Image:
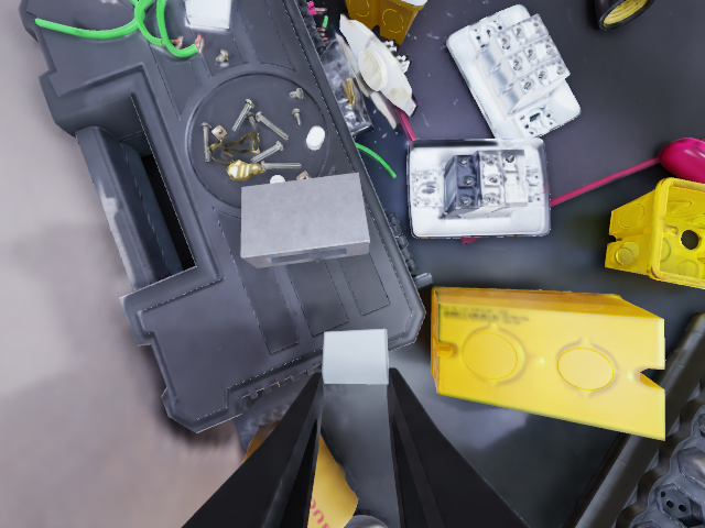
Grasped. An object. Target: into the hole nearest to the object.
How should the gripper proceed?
Swing the object's tail end 8 degrees right and 8 degrees to the far side, pivoting on its leading end. Twist it 16 degrees clockwise, as seen from its tail end. Move the object 16.1 mm left and 15.2 mm to the near side. Then slide it straight in.
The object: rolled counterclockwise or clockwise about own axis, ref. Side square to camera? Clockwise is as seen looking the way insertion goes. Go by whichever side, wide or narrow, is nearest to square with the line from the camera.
counterclockwise
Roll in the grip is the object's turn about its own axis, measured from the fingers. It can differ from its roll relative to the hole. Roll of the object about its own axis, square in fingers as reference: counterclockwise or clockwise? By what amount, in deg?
17 degrees counterclockwise
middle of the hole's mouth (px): [307, 256]
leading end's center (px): [354, 330]
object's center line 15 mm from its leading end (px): [354, 368]
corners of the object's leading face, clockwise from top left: [324, 331], [385, 328], [386, 329], [326, 332]
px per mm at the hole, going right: 2.5
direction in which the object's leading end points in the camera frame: [0.01, -0.90, 0.44]
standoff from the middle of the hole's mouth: 30.7 mm
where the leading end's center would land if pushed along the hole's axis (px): [345, 263]
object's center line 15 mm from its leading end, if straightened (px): [359, 368]
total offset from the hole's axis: 22.2 mm
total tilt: 12 degrees
